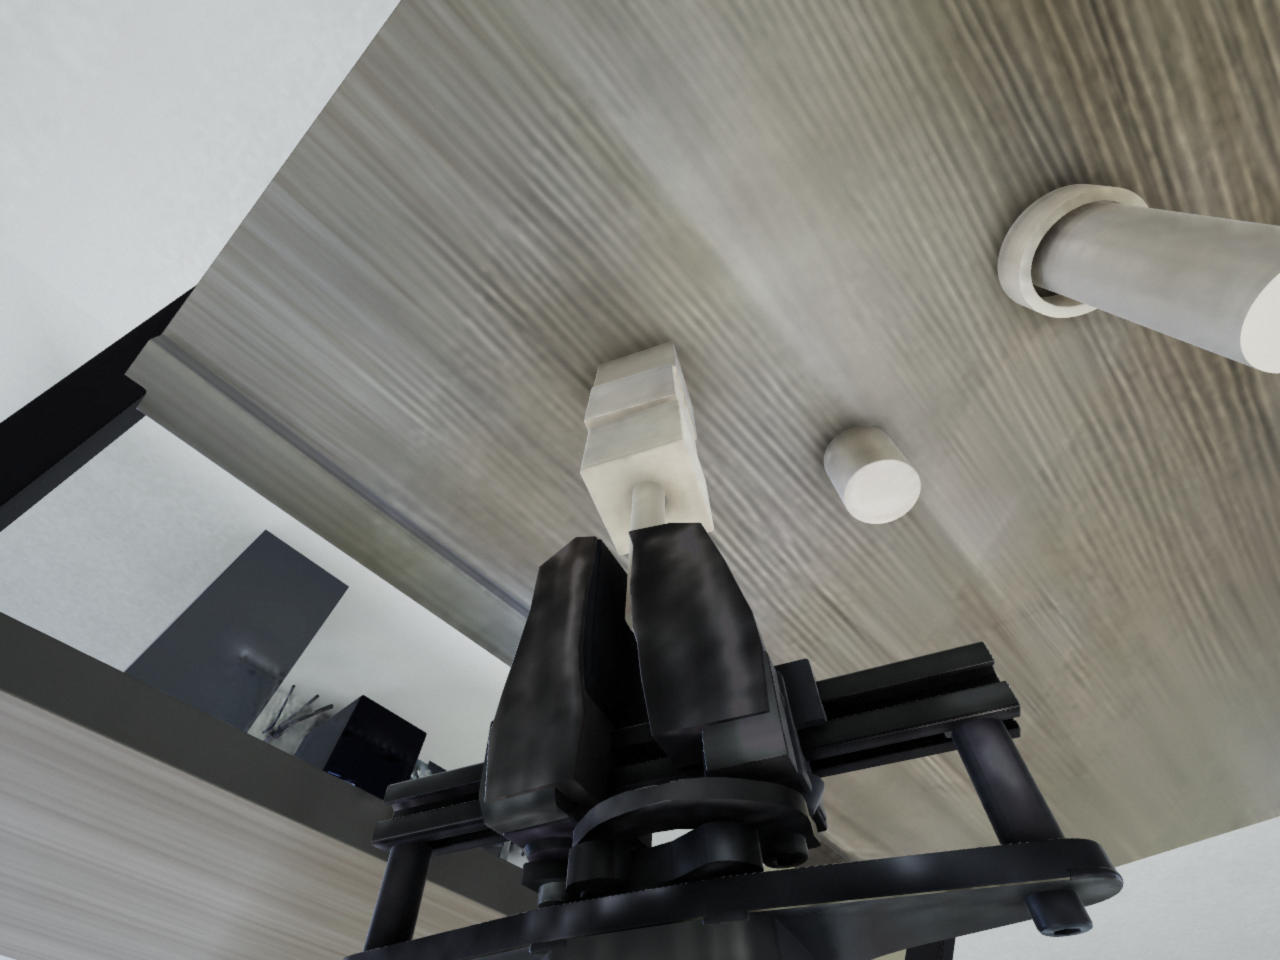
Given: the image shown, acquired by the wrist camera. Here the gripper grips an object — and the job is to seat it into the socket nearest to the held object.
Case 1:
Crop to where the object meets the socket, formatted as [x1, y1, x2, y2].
[600, 450, 700, 550]
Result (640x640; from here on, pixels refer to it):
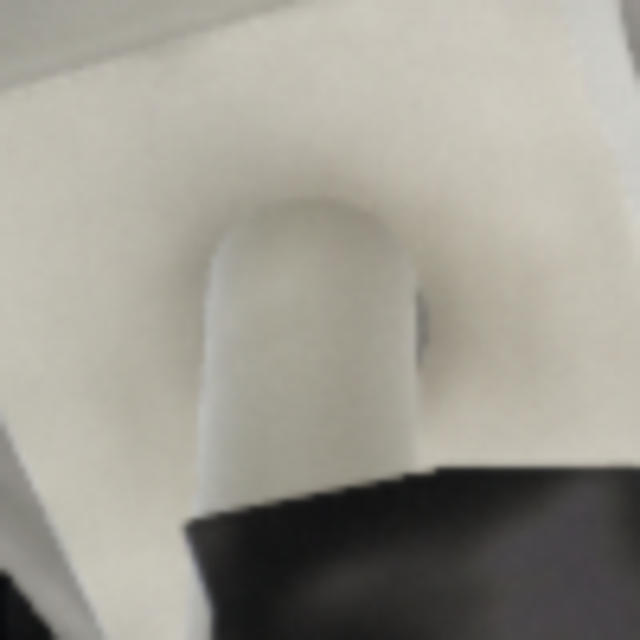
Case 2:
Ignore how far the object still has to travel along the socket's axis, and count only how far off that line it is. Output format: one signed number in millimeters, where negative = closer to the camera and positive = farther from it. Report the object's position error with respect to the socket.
-2.9
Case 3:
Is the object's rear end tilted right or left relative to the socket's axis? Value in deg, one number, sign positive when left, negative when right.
0.6
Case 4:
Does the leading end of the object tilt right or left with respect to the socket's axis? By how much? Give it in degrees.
right, 0.6 deg
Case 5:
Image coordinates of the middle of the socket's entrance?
(315, 326)
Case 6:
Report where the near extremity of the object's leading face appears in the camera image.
(311, 191)
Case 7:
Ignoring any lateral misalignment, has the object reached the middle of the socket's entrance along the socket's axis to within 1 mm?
yes
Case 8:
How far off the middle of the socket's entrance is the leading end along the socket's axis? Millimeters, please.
0.7 mm
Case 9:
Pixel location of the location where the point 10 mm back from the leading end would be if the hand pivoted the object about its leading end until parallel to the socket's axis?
(312, 412)
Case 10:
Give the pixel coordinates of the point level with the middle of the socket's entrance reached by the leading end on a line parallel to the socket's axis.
(312, 269)
